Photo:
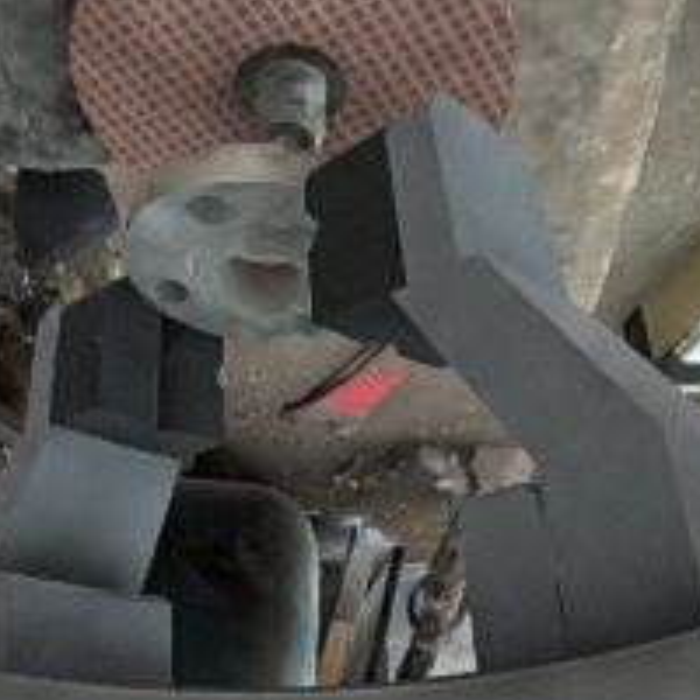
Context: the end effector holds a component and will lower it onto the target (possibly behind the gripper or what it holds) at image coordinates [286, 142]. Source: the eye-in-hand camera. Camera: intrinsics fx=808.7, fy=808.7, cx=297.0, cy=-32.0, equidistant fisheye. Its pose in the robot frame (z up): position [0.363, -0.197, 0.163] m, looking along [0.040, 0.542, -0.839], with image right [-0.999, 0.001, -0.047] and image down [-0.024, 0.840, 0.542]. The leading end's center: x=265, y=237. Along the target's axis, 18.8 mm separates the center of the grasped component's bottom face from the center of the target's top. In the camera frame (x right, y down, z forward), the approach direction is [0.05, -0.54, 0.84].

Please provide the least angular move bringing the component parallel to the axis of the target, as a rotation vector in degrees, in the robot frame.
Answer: [1, 0, 0]

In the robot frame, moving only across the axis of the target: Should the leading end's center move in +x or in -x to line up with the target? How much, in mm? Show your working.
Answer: Move right ≈ 1.5 mm, along [-1.00, 0.08, 0.00]
Move away from the camera ≈ 3.8 mm, along [0.08, 1.00, 0.00]
x: 1.5 × -1.0 + 3.8 × 0.08 = -1.2 mm
Answer: -x, 1.2 mm

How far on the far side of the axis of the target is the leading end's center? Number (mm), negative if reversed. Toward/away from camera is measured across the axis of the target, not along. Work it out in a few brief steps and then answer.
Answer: Leading end at x=265, y=237, target at x=286, y=142
Gap along the axis ≈ 18.8 mm
Pushed straight on, it lands at x=276, y=120
Its miss has a component of 21.0 px toward the camera
Scale that way ≈ 5.55 px/mm
Offset = 21.0 / 5.55 = 3.8 mm
Answer: -3.8

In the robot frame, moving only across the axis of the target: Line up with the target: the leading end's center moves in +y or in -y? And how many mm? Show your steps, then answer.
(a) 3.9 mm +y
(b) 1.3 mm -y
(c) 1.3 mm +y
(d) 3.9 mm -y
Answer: Move right ≈ 1.5 mm, along [-1.00, 0.08, 0.00]
Move away from the camera ≈ 3.8 mm, along [0.08, 1.00, 0.00]
y: 1.5 × 0.08 + 3.8 × 1.0 = 3.9 mm
Answer: a

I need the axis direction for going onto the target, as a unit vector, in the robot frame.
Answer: [0.00, 0.00, -1.00]
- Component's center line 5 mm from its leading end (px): x=261, y=273
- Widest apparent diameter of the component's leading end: 272 px
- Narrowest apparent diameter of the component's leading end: 165 px
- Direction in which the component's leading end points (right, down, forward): [0.05, -0.55, 0.83]
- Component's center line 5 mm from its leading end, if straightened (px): x=261, y=273
